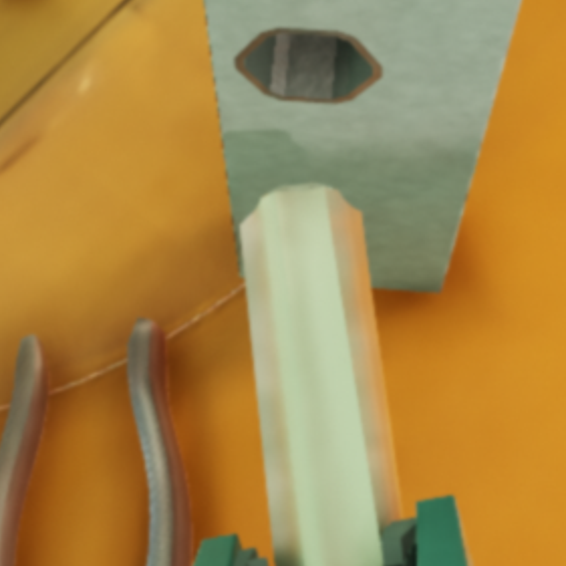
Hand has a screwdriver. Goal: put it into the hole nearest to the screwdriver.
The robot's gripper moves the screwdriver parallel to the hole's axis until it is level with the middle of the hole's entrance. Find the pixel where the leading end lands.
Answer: [310, 74]
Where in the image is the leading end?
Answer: [298, 204]
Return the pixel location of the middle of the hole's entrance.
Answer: [308, 67]
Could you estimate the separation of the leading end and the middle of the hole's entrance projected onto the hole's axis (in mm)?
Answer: 20
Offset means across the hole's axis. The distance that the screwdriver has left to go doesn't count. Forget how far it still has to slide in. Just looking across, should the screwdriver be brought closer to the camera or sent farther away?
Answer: closer
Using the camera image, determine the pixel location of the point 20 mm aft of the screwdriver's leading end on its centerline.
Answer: [316, 336]
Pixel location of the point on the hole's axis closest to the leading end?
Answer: [296, 199]
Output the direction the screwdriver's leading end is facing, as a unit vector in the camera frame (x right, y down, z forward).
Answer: [-0.06, -0.79, 0.61]
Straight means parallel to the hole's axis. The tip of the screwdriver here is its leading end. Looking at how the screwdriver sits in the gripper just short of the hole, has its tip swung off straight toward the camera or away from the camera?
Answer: Its tip has swung 12° away from the camera.
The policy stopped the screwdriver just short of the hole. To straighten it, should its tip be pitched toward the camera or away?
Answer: Its tip should be pitched toward the camera.
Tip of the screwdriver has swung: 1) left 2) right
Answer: 1
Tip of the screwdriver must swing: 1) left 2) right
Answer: 2
